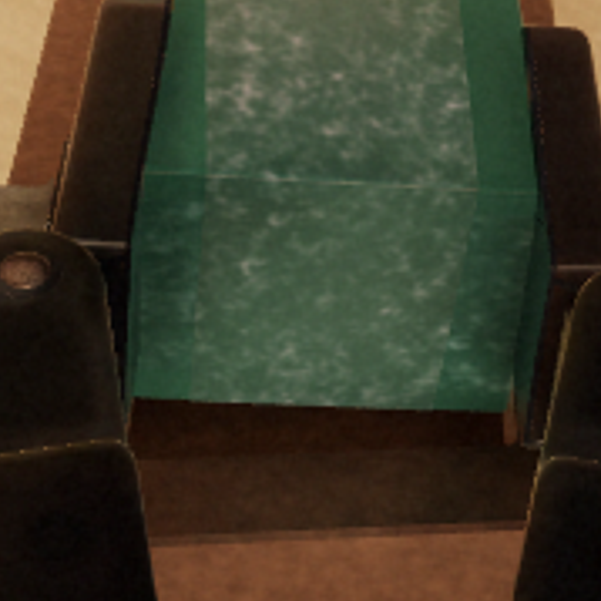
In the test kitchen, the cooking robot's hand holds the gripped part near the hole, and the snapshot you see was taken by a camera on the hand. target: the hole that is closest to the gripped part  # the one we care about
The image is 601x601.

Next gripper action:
Tilt the gripped part's back end 8° left, pivoting on its leading end. Shift the gripped part 2 mm away from the camera. Then push it straight in.
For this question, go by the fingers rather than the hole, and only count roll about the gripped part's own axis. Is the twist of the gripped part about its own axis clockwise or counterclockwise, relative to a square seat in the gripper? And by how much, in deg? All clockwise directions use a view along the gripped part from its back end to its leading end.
counterclockwise, 2°
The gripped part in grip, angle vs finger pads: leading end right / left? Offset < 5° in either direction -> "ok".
ok
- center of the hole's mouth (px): x=315, y=300
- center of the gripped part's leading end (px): x=313, y=269
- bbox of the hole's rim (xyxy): [95, 168, 517, 461]
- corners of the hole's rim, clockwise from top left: x=142, y=177, x=495, y=168, x=517, y=444, x=95, y=461
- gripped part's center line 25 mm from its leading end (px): x=343, y=67
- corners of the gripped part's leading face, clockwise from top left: x=144, y=140, x=478, y=161, x=507, y=417, x=112, y=401
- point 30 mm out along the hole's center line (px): x=309, y=63
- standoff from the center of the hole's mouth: 6 mm
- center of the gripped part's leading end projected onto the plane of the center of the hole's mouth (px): x=314, y=314
